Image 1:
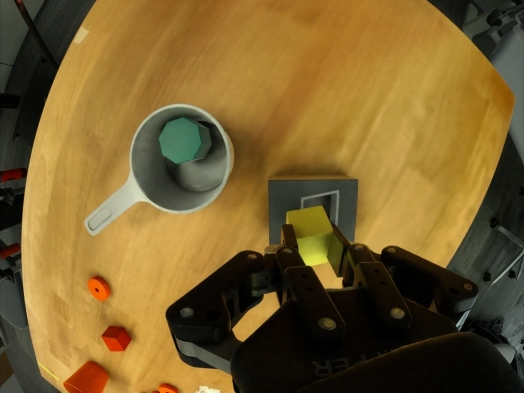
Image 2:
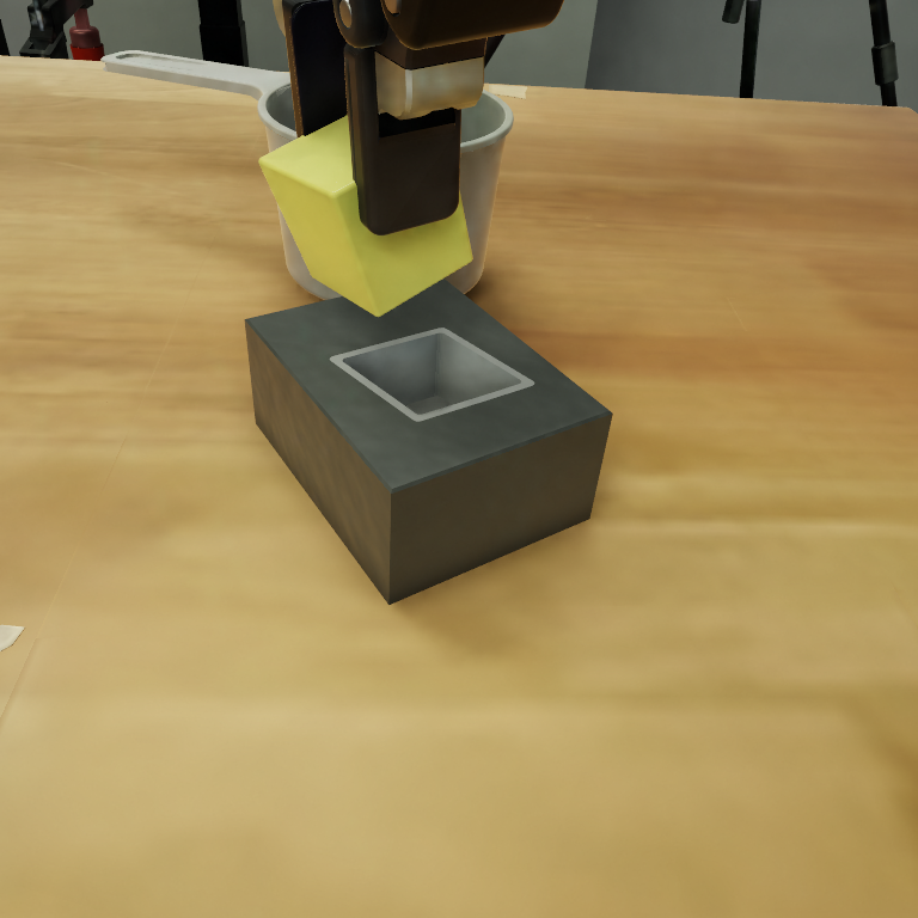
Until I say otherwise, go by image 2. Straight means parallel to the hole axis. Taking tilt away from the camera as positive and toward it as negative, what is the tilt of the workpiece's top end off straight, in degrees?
-11°
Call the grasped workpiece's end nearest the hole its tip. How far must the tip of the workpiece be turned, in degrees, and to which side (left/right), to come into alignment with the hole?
16 degrees, left
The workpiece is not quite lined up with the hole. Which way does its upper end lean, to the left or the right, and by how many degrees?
To the left, 16°
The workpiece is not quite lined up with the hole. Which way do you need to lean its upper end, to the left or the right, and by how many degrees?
To the right, 16°
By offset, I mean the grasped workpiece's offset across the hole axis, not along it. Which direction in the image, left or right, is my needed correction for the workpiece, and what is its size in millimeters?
Right, 11 mm
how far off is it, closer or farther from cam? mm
farther, 14 mm
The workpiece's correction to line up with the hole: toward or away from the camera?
Toward
